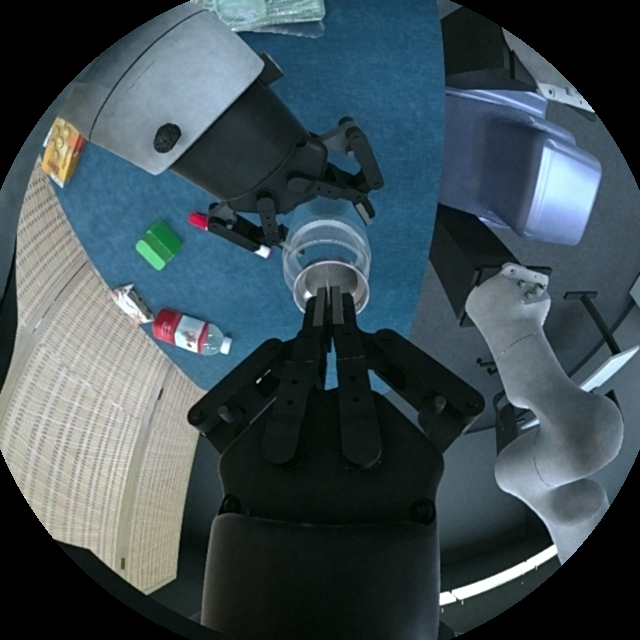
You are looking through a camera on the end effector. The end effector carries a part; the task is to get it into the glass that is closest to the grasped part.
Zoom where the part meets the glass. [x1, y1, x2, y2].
[240, 170, 410, 340]
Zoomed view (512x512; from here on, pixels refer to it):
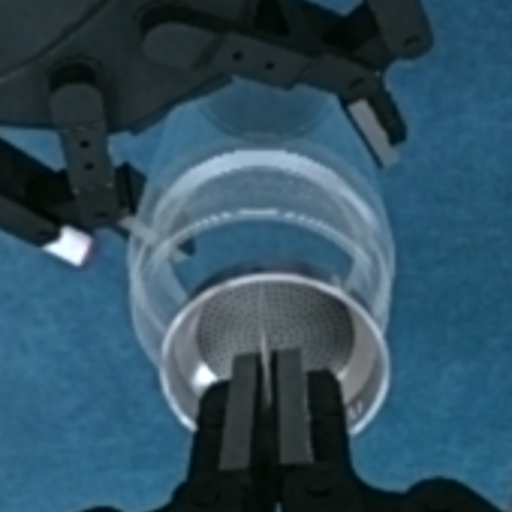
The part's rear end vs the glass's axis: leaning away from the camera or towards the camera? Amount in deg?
Towards, 6°
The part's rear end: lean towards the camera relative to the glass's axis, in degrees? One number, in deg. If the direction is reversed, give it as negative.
+6
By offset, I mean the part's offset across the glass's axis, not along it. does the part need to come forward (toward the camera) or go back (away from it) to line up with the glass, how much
forward, 2.3 mm
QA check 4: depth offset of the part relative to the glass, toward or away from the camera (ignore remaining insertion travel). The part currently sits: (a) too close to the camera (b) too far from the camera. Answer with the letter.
b
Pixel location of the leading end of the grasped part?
(275, 338)
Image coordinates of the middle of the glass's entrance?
(259, 320)
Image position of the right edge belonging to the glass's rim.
(375, 323)
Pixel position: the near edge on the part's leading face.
(277, 260)
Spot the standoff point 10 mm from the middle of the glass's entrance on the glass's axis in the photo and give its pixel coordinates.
(258, 347)
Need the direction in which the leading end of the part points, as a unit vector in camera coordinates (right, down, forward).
[0.05, -0.68, 0.73]
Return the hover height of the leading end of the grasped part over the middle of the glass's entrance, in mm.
4.1 mm
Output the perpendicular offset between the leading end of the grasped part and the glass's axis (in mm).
4.5 mm
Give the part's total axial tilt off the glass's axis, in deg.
6°
